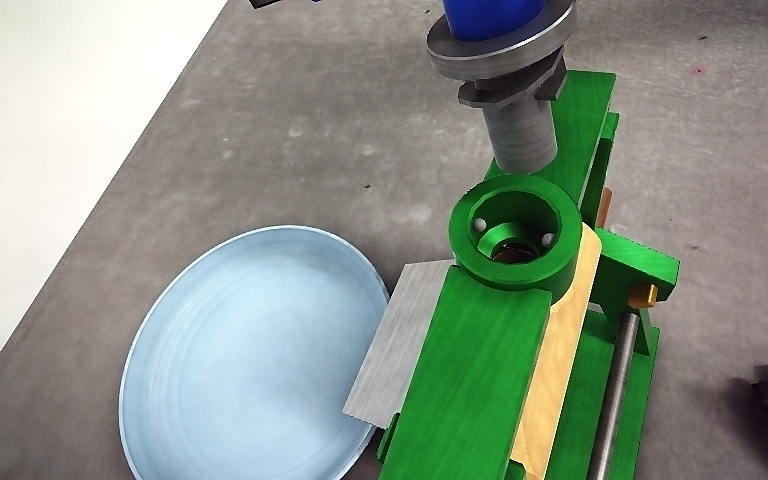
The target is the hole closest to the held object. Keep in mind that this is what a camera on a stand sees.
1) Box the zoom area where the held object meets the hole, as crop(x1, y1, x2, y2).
crop(310, 0, 730, 420)
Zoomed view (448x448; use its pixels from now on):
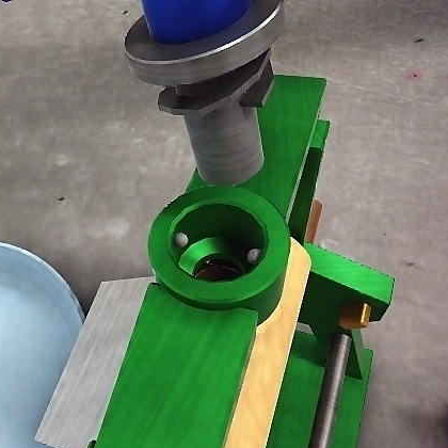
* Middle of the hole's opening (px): (216, 239)
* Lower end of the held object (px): (231, 170)
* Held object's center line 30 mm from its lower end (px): (199, 19)
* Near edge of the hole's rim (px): (217, 280)
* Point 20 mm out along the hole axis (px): (212, 182)
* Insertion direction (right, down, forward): [0.26, 0.50, 0.83]
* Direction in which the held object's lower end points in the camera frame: [0.37, 0.65, 0.67]
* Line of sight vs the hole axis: 32°
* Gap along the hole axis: 17 mm
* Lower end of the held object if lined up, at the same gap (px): (213, 192)
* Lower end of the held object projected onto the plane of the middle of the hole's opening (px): (232, 219)
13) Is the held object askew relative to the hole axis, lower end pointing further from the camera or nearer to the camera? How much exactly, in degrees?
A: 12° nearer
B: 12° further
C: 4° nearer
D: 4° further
A
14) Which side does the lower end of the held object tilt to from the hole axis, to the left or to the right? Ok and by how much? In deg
Right, 8°
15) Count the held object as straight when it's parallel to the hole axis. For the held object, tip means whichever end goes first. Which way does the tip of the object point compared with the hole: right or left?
Right
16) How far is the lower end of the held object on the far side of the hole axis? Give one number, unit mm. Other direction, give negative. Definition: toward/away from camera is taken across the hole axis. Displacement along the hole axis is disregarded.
+5
